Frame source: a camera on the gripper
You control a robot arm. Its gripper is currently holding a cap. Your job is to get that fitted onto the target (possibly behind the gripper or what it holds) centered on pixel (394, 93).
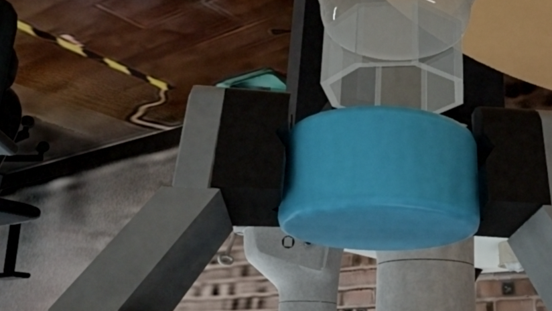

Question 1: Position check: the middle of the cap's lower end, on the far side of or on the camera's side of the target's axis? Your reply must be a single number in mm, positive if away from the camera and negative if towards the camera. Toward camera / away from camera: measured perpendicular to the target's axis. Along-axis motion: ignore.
-2.5
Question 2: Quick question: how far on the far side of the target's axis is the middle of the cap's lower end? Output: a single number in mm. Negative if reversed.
-2.5
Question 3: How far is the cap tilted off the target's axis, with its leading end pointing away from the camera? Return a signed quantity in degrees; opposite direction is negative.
2
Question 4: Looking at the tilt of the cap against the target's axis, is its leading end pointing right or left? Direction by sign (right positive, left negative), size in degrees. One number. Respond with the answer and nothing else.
0
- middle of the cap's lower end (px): [381, 142]
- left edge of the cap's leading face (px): [286, 140]
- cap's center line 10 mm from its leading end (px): [380, 201]
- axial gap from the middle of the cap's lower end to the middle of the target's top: 9.9 mm
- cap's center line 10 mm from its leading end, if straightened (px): [379, 201]
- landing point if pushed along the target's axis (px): [383, 87]
